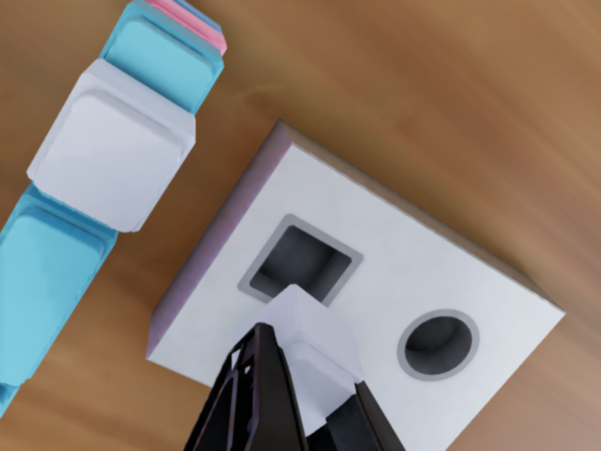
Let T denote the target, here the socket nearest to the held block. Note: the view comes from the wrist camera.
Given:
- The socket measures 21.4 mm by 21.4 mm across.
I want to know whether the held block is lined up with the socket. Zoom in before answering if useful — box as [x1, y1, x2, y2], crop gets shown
[160, 151, 460, 451]
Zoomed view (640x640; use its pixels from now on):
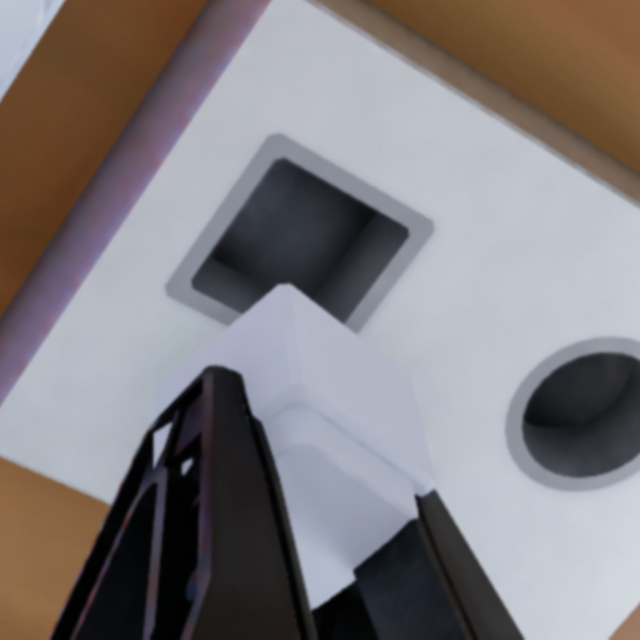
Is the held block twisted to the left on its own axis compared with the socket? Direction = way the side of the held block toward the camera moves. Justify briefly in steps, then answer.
Across its leading end, its midline runs from (218, 437) to (352, 329)
Matched to the socket, that would run from (231, 445) to (339, 321)
So it's rolled about 10° to the right
So: no
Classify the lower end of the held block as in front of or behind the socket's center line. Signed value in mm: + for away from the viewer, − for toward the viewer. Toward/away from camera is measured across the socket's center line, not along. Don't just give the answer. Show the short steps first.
Leading end at (283, 385), socket at (300, 258)
Gap along the axis ≈ 32.2 mm
Pushed straight in, it lands at (248, 245)
Its miss has a component of 26.7 px toward the viewer
Scale that way ≈ 6.83 px/mm
Offset = 26.7 / 6.83 = 3.9 mm
So: -3.9
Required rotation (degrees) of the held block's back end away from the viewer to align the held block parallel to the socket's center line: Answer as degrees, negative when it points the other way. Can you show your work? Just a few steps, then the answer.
If it were straight, the held block would be seen about 34° from end-on
It's seen about 42° from end-on
Its back end leans 42 - 34 = 8° away from the viewer, so its leading end points toward the viewer
So: -8
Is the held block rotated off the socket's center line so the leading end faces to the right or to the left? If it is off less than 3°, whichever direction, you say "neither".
right
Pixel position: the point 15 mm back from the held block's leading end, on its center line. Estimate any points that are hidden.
(295, 490)
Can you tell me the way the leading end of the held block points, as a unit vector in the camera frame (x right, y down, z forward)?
[-0.08, -0.52, 0.85]
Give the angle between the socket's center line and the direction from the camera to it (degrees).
29
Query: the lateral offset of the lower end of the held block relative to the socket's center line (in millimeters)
7.2
